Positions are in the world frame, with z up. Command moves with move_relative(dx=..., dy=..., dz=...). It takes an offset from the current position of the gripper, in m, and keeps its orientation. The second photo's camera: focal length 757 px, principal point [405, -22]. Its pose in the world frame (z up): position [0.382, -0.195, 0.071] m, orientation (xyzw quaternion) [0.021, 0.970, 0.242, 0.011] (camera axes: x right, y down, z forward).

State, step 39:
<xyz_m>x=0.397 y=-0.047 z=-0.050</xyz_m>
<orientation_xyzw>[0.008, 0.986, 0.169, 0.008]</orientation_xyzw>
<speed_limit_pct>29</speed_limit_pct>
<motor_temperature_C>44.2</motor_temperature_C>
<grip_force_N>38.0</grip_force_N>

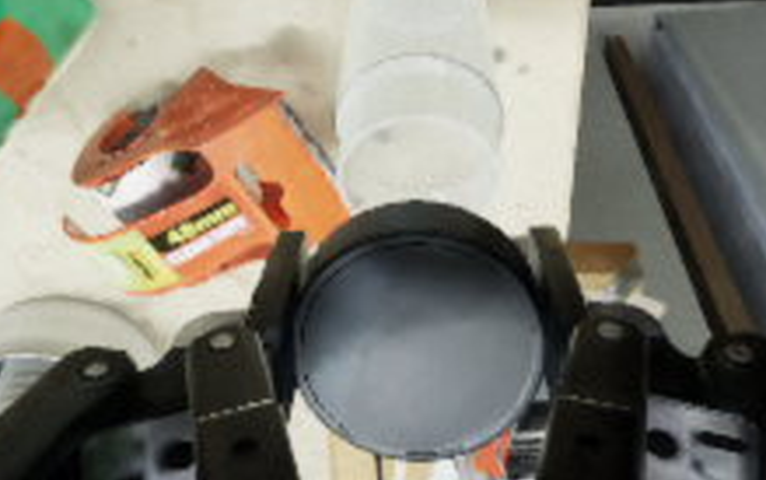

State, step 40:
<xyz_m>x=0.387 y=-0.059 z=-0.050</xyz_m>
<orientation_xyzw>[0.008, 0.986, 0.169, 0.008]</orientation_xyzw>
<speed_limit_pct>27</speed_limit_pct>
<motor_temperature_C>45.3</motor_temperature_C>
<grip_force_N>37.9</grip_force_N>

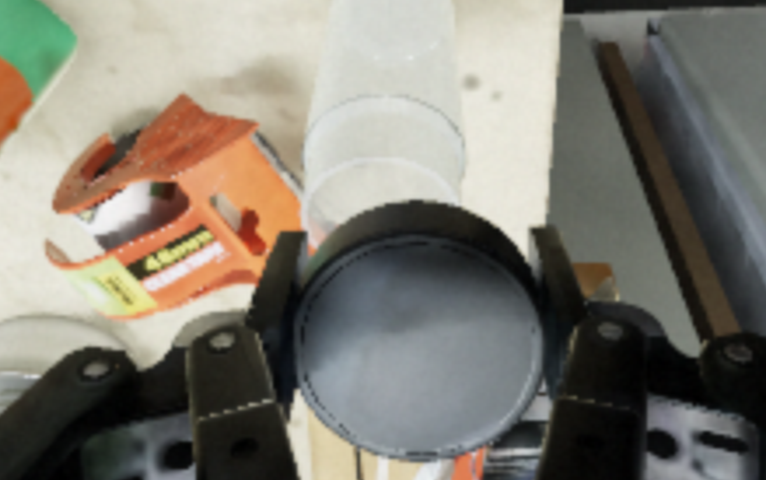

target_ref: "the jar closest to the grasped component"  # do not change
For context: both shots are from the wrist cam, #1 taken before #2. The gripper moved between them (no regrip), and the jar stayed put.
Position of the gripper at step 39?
x=0.397 y=-0.047 z=-0.050
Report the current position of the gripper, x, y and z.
x=0.387 y=-0.059 z=-0.050
